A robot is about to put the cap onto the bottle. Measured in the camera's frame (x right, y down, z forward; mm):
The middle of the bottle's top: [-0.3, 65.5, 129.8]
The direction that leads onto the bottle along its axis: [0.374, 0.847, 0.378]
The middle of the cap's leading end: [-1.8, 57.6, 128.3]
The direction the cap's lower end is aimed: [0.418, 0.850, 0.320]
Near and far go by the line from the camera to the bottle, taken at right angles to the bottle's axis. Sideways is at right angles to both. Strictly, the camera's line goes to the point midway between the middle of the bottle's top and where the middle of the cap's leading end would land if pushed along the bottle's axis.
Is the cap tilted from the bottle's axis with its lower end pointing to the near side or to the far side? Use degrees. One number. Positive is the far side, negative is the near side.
-4
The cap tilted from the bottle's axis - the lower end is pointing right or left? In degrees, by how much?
1° right
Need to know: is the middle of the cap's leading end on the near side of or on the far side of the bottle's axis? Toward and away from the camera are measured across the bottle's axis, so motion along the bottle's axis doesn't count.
Far side
